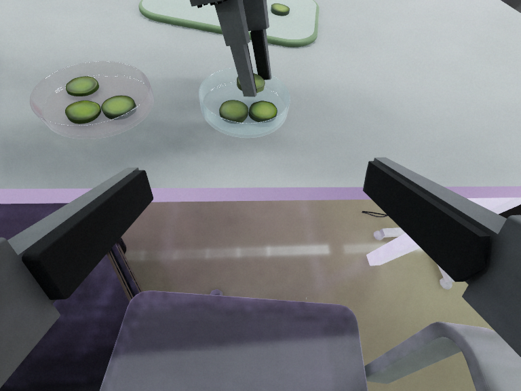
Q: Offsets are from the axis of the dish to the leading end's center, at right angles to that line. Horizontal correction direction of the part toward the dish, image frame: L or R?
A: L
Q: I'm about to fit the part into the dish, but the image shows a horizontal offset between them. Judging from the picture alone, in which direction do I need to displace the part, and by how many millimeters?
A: Left, 5.8 mm.
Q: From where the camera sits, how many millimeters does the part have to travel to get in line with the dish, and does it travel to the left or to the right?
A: 5.8 mm, to the left
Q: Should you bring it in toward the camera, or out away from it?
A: In toward the camera
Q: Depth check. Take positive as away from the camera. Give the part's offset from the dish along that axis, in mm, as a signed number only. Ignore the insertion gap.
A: +10.2
